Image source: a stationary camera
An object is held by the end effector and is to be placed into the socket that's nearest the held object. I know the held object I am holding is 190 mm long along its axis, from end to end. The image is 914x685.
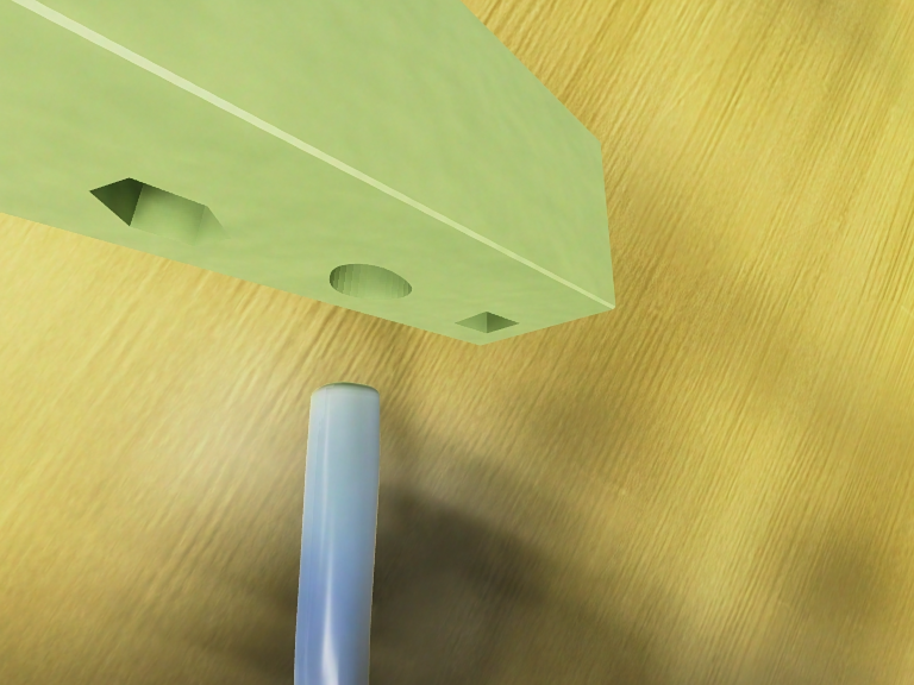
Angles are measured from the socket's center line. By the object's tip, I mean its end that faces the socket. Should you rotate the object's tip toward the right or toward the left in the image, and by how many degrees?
Toward the right, 5°
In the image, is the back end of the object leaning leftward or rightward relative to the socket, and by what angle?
Rightward, 5°
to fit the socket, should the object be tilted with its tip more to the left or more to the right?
right
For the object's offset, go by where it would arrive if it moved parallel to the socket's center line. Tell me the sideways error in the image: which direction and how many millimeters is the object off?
Left, 2.7 mm
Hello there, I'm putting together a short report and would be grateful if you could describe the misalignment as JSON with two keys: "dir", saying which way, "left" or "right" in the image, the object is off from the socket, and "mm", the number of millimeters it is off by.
{"dir": "left", "mm": 2.7}
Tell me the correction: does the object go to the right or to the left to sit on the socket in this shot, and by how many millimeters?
To the right, 2.7 millimeters
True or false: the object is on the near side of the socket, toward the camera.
False
